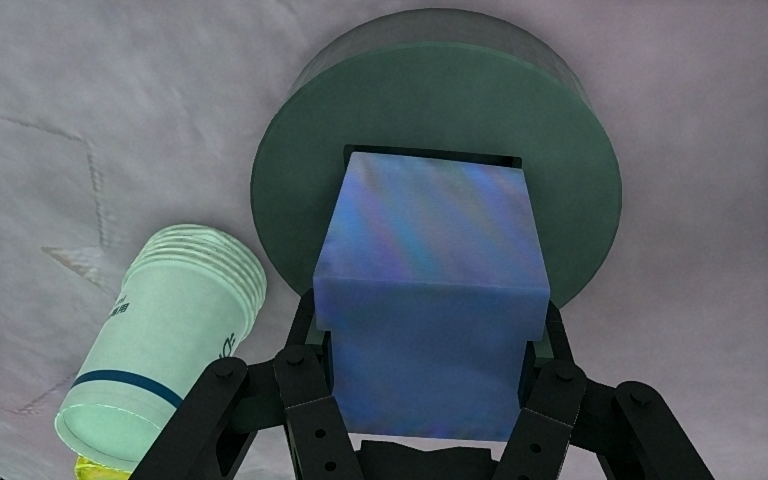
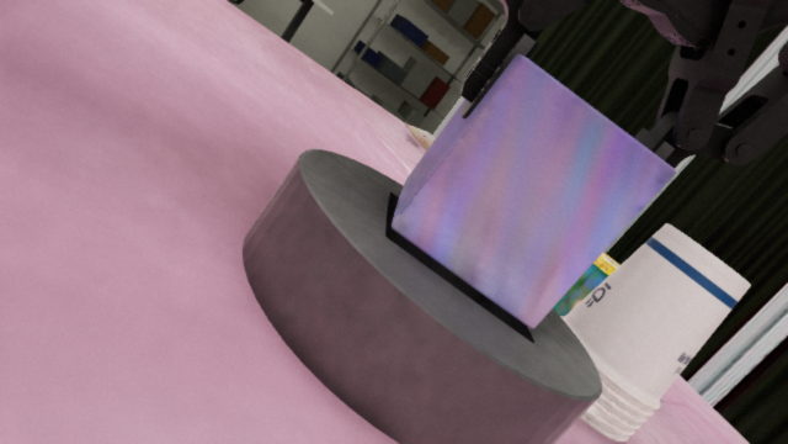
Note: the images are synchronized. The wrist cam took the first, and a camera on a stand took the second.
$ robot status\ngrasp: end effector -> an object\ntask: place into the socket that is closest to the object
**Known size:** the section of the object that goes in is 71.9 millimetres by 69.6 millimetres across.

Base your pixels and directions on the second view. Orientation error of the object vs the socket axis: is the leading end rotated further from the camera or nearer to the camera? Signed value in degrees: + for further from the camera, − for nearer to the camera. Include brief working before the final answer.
If it were straight, the object would be seen about 79° from end-on
It's seen about 73° from end-on
Its back end leans 79 - 73 = 6° nearer to the camera, so its leading end points further from the camera
Answer: 6
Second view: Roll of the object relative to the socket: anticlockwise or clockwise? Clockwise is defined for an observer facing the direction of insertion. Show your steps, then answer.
Across its leading end, its midline runs from (396, 199) to (525, 291)
Matched to the socket, that would run from (396, 200) to (524, 289)
So it's rolled about 2° clockwise
Answer: clockwise
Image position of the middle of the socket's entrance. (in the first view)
(429, 225)
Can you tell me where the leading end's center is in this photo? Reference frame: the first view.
(430, 234)
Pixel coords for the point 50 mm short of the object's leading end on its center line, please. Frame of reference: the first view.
(430, 311)
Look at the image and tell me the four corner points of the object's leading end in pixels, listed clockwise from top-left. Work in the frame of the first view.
(351, 150), (528, 164), (498, 307), (349, 293)
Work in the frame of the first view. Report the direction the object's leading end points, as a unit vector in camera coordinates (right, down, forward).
[0.08, -0.54, 0.84]
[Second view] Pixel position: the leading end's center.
(461, 246)
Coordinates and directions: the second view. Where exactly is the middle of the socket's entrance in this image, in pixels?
(454, 258)
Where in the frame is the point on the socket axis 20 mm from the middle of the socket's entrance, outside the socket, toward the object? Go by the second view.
(482, 223)
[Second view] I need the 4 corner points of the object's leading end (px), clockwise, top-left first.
(405, 179), (518, 260), (533, 331), (384, 226)
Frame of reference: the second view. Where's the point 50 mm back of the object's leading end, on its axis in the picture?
(536, 154)
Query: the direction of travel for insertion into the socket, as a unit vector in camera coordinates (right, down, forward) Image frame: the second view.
[-0.59, 0.77, 0.23]
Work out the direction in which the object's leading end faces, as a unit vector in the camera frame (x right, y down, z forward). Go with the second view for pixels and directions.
[-0.57, 0.76, 0.33]
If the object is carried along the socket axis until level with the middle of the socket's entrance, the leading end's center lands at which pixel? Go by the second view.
(452, 257)
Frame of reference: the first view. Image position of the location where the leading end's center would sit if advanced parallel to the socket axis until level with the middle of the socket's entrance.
(431, 225)
